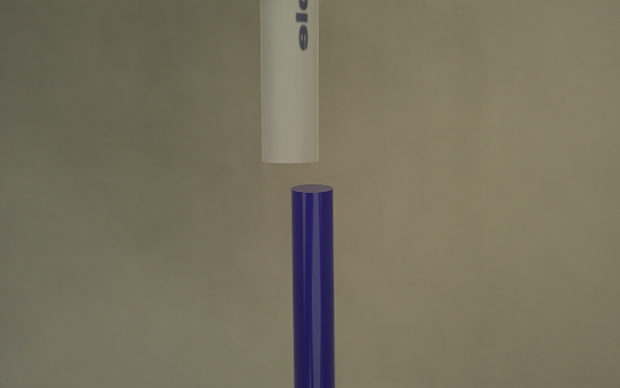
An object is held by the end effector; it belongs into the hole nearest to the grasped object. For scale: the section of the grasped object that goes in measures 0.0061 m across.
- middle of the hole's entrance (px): (290, 160)
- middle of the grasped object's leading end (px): (312, 188)
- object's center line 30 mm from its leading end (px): (314, 382)
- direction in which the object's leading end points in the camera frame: [-0.01, -0.98, -0.21]
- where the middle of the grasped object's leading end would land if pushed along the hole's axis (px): (311, 162)

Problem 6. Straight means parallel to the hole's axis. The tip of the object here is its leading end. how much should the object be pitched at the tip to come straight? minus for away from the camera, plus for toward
-4°

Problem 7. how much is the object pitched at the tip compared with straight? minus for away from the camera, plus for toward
+4°

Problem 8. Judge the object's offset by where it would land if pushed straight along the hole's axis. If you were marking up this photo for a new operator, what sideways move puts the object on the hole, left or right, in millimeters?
Left, 3.1 mm

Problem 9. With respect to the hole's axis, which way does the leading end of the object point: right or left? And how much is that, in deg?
left, 1°

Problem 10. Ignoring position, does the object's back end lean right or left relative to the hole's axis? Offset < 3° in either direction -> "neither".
neither

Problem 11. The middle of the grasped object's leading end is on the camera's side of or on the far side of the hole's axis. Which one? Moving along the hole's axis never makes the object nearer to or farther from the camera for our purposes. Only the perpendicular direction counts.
camera's side

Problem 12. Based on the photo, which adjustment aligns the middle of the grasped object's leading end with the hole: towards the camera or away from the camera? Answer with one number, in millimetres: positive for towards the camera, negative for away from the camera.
-2.9
